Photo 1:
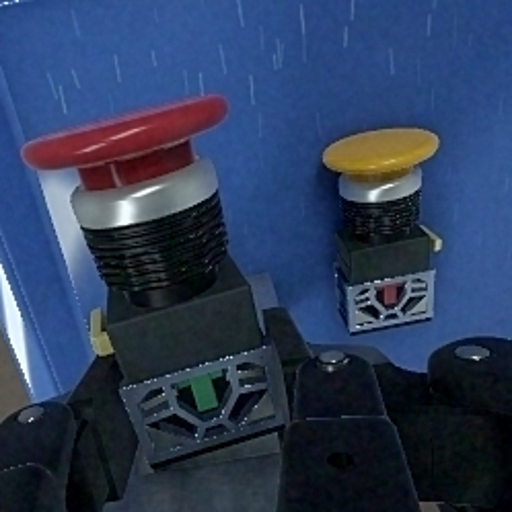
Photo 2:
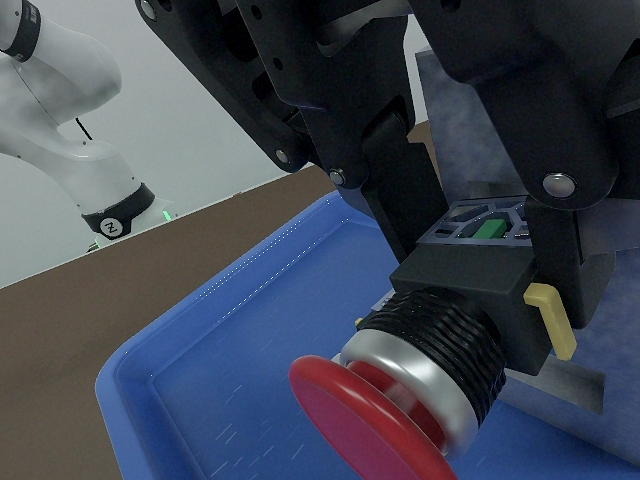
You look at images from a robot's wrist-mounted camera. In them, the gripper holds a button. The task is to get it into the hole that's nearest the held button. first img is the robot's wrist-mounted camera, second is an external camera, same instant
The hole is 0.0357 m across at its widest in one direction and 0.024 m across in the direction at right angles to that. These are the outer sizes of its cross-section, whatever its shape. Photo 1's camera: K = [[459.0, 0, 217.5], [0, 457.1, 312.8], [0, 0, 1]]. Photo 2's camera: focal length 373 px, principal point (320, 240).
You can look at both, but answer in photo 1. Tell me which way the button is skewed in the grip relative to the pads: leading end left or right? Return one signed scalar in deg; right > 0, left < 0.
2.4
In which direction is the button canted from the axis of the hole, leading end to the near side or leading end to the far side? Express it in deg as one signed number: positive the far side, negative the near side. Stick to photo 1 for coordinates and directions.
1.3
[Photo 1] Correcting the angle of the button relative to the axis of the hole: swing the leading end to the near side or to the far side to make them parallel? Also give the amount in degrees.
Near side, 1.3°
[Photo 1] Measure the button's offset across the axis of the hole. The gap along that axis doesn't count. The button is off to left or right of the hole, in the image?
Right
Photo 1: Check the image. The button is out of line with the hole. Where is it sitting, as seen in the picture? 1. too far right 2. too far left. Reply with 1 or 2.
1
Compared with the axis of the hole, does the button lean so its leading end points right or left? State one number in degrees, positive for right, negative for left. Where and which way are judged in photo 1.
0.8
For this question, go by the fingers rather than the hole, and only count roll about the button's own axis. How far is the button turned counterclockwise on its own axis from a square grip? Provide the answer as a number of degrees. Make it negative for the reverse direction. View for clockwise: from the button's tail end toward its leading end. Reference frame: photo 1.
8.4
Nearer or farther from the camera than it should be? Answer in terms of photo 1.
farther
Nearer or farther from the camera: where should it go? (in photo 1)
nearer
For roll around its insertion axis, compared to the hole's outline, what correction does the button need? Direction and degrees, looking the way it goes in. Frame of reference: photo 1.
Clockwise 10.2°
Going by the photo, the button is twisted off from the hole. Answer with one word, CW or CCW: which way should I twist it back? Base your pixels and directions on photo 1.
CW
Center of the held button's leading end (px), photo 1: (213, 422)
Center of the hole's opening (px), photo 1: (207, 430)
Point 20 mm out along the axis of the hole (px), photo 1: (189, 367)
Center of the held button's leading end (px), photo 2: (526, 227)
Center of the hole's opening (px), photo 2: (534, 221)
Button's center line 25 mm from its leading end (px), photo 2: (486, 280)
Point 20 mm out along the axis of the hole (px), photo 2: (502, 264)
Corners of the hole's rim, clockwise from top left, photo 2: (467, 180), (615, 188), (610, 268), (477, 243)
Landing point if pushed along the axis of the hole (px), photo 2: (527, 226)
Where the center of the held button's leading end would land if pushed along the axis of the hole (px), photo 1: (214, 424)
